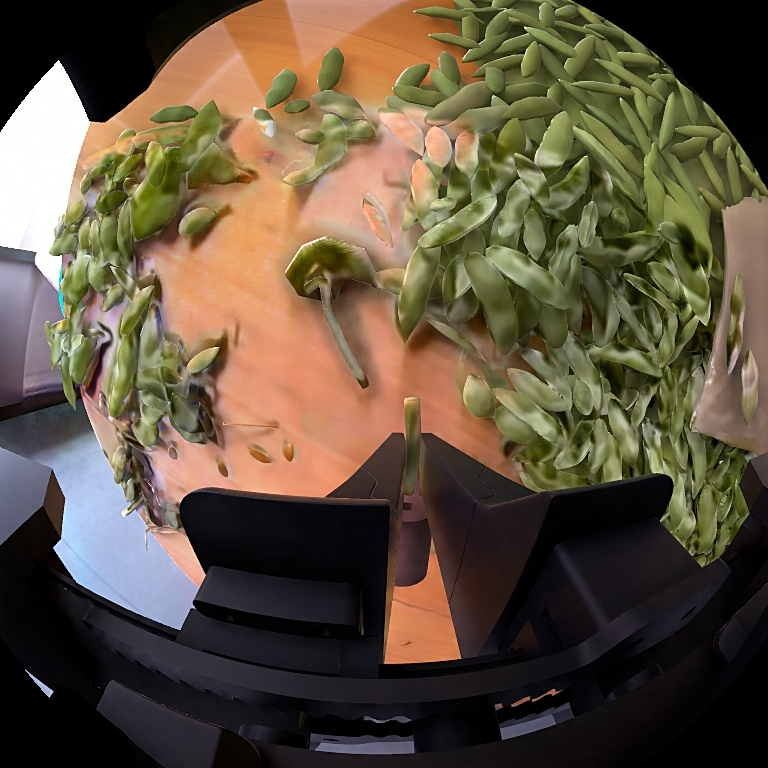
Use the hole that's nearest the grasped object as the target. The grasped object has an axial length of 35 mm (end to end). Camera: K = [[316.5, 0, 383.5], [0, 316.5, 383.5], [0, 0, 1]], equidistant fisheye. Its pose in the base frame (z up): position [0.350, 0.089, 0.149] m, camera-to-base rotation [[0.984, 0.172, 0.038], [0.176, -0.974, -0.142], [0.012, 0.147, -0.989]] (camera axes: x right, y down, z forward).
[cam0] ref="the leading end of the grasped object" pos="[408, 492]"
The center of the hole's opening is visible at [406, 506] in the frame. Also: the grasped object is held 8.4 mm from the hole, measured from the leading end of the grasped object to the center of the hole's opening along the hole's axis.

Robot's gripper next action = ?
Move the grasped object 5 mm further from the camera. Then slide it straight in.
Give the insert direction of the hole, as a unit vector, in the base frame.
[0.14, -0.99, 0.00]
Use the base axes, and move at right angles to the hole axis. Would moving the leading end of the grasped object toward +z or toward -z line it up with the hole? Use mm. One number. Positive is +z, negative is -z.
-5
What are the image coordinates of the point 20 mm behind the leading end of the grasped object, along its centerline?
[410, 440]
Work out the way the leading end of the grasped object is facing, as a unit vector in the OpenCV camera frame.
[-0.02, 0.99, 0.16]
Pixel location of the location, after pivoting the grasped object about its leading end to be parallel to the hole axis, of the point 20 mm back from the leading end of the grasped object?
[411, 440]
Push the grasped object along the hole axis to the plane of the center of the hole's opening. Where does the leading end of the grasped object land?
[406, 512]
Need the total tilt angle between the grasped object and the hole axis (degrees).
1
